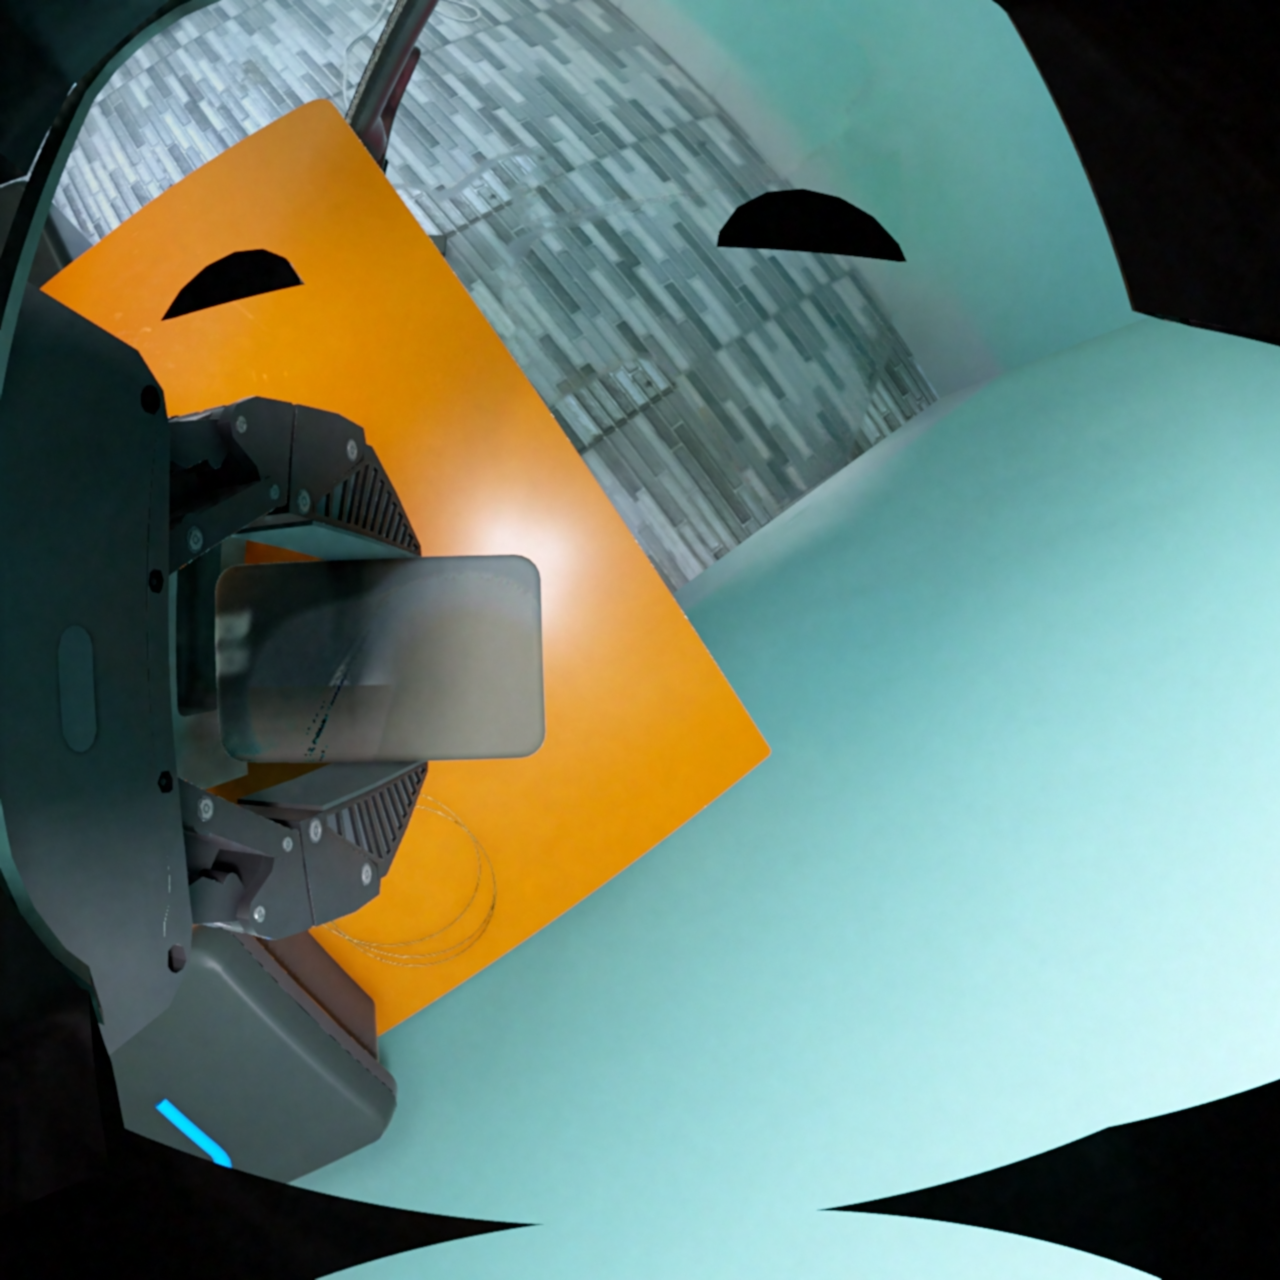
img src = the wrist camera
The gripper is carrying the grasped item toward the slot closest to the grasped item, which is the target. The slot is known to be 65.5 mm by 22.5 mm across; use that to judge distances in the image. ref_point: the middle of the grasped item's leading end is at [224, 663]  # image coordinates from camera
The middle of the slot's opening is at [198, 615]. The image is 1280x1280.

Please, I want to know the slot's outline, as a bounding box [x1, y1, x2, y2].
[177, 512, 223, 718]
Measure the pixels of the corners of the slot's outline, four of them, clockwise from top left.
[180, 512], [223, 520], [220, 709], [177, 718]
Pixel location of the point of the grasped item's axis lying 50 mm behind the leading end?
[367, 660]
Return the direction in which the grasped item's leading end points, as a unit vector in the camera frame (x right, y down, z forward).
[-0.98, 0.03, -0.19]
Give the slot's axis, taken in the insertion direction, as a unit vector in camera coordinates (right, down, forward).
[-1.00, -0.03, 0.08]
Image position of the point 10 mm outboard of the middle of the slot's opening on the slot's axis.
[219, 615]
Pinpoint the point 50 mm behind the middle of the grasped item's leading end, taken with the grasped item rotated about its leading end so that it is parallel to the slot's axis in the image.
[352, 671]
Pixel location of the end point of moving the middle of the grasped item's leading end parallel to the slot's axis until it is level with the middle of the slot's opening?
[196, 661]
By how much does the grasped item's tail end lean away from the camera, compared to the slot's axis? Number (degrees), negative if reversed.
15
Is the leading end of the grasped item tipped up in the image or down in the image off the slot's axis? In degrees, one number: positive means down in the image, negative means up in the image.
4
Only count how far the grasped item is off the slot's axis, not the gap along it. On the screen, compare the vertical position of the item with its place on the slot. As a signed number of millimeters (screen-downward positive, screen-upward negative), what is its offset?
+15.3 mm
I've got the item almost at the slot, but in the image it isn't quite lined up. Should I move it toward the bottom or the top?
top
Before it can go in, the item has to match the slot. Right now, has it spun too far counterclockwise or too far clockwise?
clockwise
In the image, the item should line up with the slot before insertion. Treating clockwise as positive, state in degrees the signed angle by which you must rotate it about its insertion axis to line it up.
-3°
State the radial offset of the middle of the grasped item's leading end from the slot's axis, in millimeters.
15.3 mm
